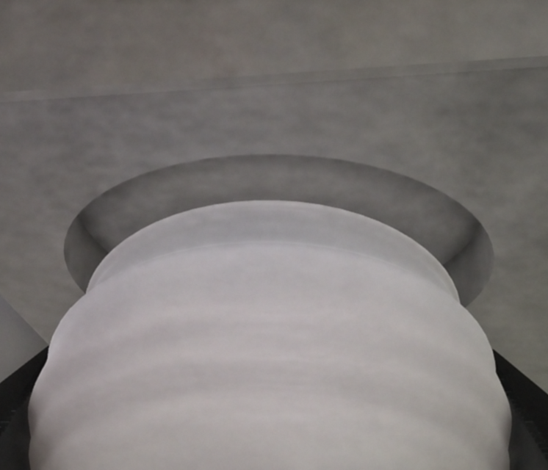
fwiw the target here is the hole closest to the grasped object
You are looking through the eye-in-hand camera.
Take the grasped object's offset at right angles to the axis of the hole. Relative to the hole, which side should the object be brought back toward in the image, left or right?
Right
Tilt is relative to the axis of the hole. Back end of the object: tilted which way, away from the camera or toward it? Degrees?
Toward the camera, 12°
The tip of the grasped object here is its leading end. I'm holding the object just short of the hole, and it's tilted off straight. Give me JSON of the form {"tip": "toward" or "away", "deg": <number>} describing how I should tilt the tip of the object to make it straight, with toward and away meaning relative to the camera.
{"tip": "toward", "deg": 12}
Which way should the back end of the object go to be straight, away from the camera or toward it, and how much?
Away from the camera, 12 degrees.
